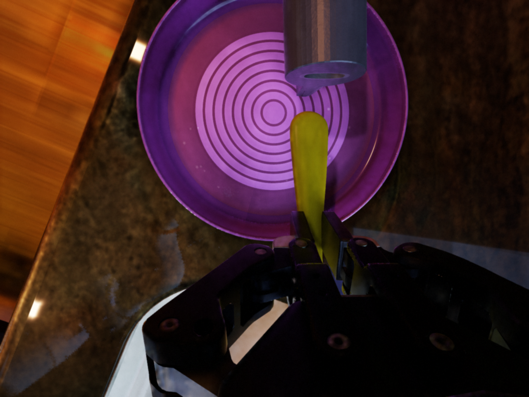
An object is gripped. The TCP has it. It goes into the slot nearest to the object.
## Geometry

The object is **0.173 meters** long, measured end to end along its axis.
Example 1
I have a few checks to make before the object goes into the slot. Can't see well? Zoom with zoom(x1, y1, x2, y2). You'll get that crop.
zoom(180, 40, 400, 260)
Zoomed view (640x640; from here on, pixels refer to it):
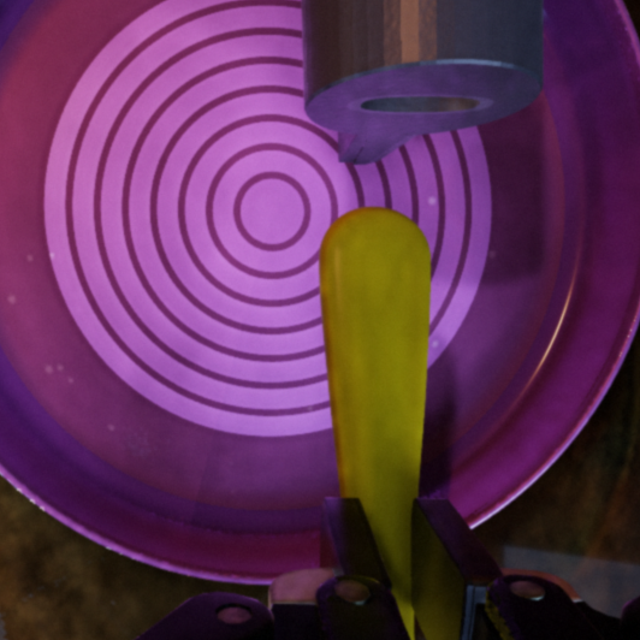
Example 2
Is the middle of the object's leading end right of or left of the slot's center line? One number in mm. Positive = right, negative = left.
-9.6
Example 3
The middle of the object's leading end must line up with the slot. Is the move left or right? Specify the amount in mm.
9.6 mm right
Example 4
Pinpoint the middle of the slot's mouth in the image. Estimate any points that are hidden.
[420, 104]
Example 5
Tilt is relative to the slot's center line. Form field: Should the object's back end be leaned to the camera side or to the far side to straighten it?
The back end should be leaned 7° to the far side.
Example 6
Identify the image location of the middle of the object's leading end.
[373, 207]
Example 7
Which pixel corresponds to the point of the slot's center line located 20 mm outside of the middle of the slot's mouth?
[421, 207]
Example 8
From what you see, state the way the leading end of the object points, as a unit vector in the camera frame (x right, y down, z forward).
[-0.01, -1.00, 0.02]
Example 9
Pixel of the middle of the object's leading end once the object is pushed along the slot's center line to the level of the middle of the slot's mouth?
[371, 108]
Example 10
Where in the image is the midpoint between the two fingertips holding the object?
[380, 546]
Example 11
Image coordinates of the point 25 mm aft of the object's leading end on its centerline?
[375, 329]
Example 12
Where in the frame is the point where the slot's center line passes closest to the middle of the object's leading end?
[421, 204]
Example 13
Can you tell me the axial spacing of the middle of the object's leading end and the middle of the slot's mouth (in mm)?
19.5
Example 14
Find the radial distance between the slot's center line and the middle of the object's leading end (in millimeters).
9.6
